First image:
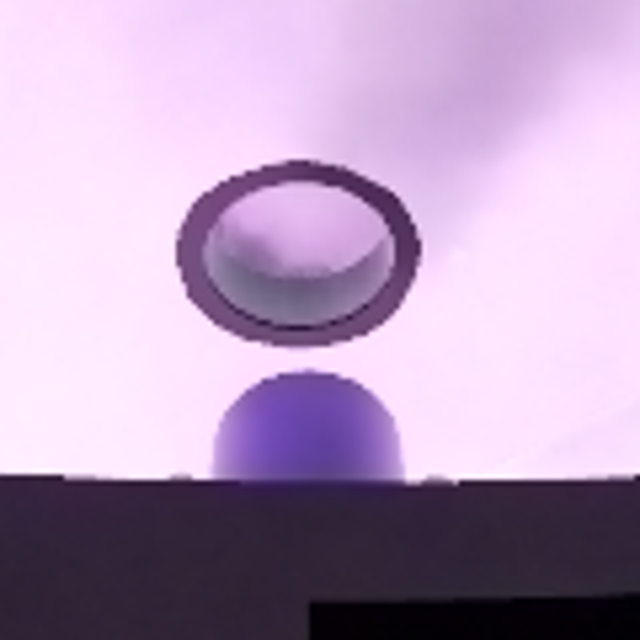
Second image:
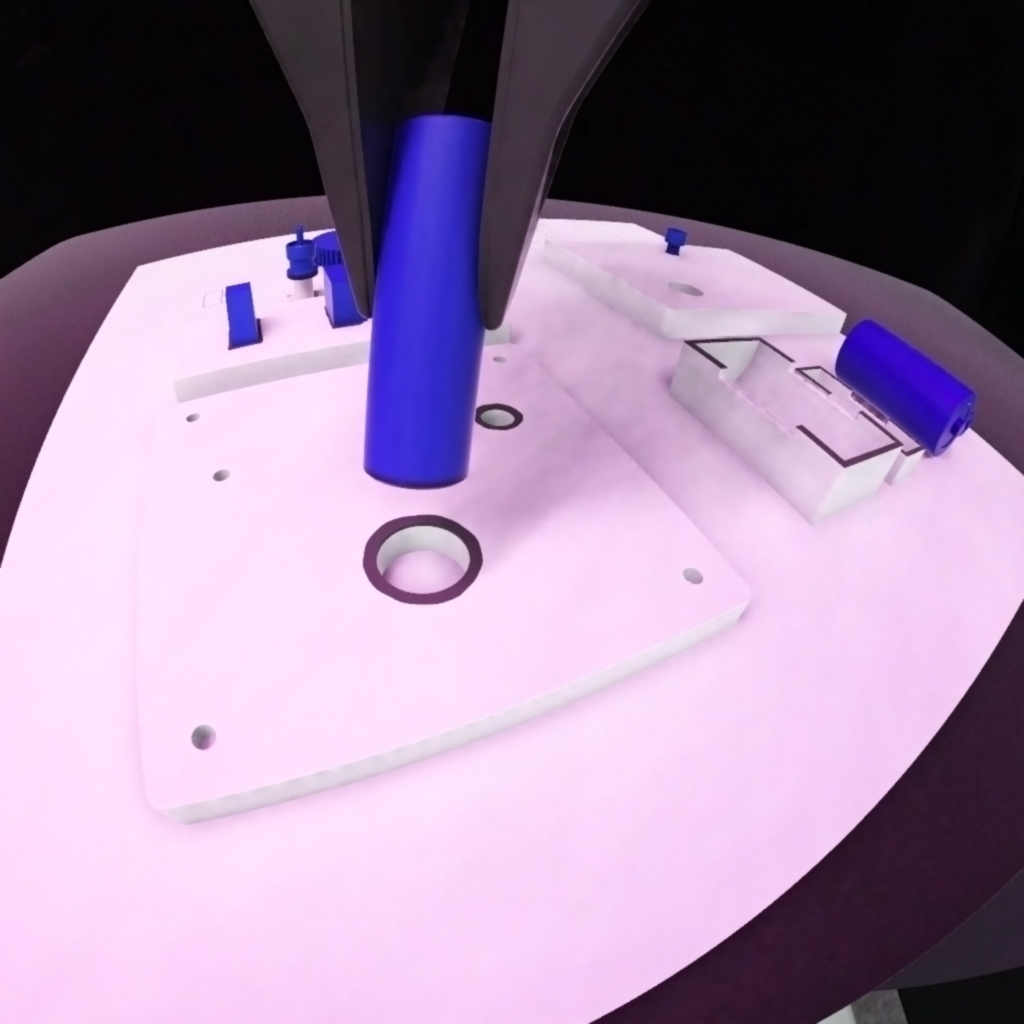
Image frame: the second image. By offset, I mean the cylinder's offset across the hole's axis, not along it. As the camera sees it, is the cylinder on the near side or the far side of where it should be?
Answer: the near side
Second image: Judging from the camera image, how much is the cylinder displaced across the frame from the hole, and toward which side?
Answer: 0.7 mm toward the left
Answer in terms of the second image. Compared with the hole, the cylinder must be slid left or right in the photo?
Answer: Right
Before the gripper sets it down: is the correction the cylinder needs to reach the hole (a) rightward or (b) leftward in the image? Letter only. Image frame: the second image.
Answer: a
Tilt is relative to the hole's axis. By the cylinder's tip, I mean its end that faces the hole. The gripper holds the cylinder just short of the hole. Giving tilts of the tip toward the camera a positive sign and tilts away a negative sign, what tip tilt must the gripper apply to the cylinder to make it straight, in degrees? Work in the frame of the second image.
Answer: -20°
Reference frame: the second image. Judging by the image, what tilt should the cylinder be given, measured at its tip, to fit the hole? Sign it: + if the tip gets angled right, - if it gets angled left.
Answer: 5°
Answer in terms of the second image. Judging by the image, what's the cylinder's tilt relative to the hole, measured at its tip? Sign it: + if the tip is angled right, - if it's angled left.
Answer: -5°
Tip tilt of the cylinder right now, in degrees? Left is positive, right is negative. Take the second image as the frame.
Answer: +5°
